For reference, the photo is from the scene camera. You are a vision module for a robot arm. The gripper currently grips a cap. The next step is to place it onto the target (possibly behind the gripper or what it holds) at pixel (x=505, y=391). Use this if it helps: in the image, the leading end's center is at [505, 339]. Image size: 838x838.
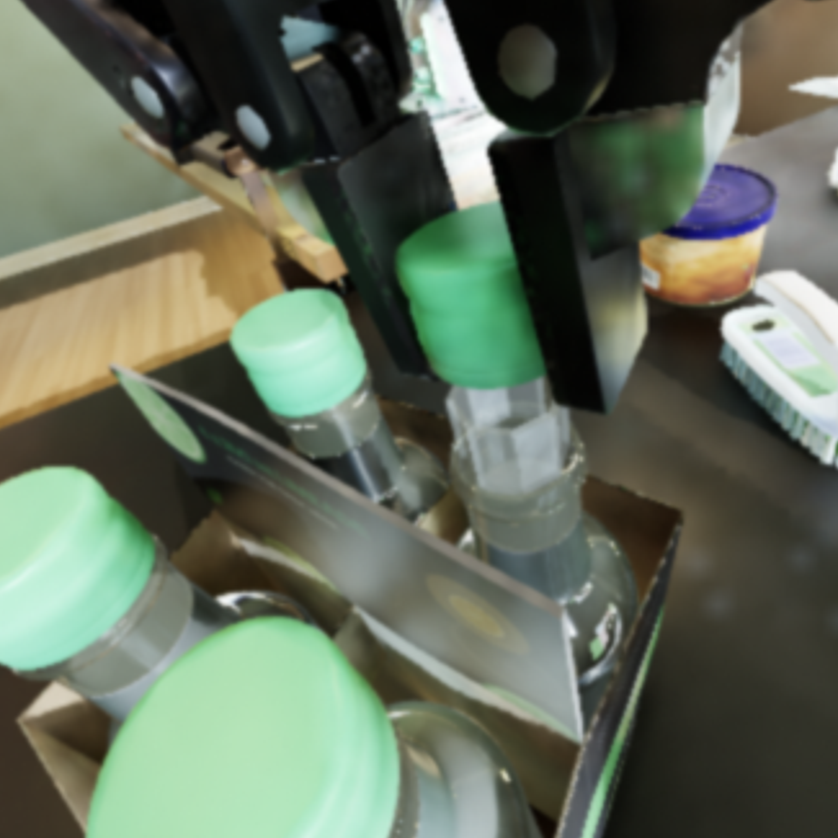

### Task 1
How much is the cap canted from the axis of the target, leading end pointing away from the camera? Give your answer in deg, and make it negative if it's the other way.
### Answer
-4
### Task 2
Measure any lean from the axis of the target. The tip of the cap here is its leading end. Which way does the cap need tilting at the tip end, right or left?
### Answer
Left
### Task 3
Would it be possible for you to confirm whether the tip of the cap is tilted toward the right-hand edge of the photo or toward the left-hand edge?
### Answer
It is tilted toward the right-hand edge.
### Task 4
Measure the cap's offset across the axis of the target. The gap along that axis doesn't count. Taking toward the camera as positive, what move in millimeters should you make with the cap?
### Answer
2.4 mm
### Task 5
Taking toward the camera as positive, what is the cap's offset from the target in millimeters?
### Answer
-2.4 mm
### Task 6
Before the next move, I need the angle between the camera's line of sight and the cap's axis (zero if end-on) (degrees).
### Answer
58 degrees
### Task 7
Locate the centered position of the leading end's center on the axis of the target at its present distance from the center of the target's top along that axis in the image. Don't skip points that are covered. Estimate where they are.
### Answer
[498, 350]
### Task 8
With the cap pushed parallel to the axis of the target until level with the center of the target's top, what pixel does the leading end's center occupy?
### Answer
[511, 381]
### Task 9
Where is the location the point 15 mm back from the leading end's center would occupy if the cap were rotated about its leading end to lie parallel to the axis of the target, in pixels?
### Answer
[492, 254]
